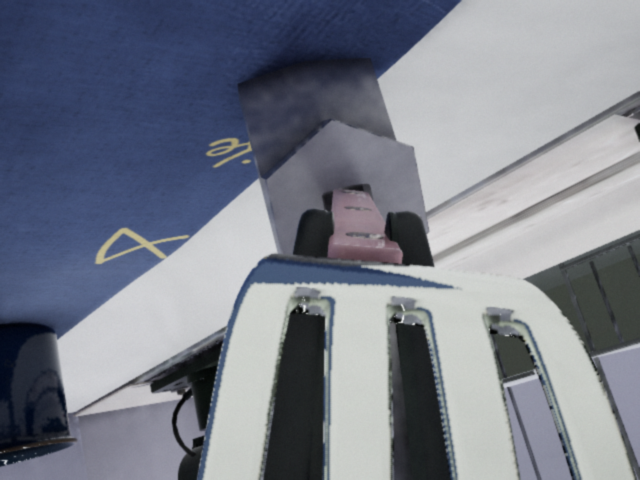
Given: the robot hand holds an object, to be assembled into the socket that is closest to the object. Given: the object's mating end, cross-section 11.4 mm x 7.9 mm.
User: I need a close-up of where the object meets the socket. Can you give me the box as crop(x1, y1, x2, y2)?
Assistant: crop(310, 150, 420, 260)
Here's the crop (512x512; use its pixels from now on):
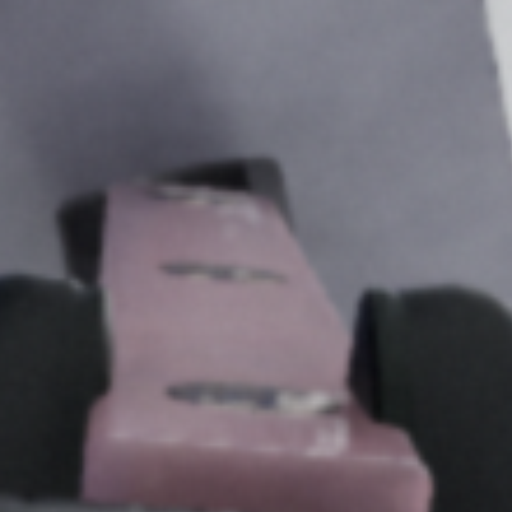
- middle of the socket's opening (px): (183, 261)
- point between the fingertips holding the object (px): (224, 459)
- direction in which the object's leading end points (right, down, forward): [0.02, -0.14, 0.99]
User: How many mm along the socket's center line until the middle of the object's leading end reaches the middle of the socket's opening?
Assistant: Can't tell exactly when looking along the axis: about 0 to 20 mm. A look from the side would settle it.
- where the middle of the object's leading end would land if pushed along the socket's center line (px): (185, 239)
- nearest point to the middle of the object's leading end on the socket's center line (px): (183, 262)
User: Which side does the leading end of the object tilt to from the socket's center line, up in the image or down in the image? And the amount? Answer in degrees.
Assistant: up, 1°
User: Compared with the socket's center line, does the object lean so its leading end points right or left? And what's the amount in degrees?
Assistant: right, 10°
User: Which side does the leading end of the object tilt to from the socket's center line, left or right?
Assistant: right
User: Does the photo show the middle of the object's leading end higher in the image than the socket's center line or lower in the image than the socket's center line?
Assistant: higher
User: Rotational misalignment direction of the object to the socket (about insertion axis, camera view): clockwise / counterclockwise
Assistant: clockwise
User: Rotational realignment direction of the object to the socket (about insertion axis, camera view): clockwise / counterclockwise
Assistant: counterclockwise
